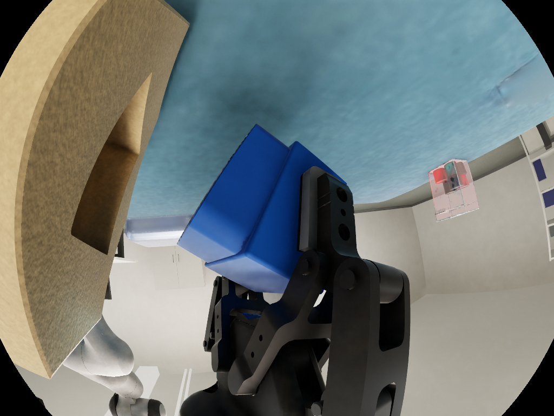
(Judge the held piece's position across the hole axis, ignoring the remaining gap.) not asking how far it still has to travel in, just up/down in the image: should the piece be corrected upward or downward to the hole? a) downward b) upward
a
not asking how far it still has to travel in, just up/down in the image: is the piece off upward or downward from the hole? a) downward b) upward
b
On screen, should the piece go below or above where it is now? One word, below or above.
below
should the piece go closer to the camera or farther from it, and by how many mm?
closer to the camera, 6.6 mm
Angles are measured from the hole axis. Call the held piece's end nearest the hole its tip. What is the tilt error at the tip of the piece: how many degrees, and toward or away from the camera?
11.2° away from the camera
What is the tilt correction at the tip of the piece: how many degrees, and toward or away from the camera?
11.2° toward the camera
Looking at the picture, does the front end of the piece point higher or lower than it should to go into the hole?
higher
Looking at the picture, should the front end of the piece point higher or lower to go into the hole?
lower
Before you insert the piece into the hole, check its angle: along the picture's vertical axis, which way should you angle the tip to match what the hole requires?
Down
